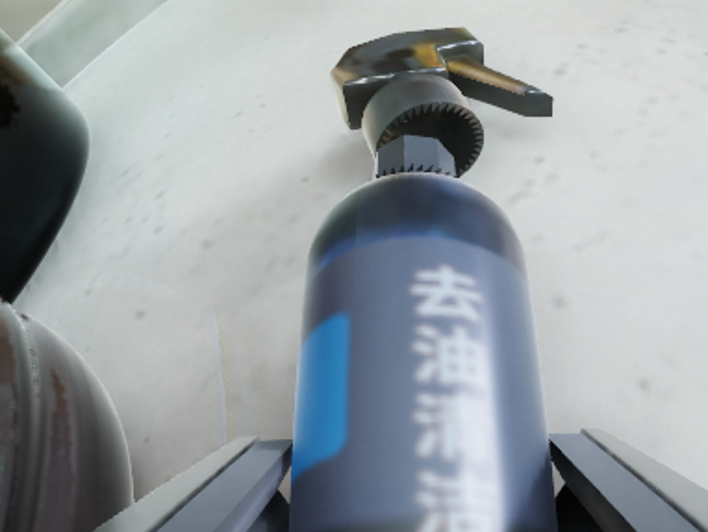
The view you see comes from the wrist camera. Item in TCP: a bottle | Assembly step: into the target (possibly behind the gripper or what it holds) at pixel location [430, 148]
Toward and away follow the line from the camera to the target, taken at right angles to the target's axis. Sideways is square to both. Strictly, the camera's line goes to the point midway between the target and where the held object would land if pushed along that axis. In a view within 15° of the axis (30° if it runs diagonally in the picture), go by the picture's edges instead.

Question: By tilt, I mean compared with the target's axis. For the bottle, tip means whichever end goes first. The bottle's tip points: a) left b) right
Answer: b

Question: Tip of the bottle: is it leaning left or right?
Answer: Right.
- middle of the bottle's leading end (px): x=413, y=164
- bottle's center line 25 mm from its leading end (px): x=415, y=233
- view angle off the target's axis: 39°
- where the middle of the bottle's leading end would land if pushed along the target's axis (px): x=408, y=153
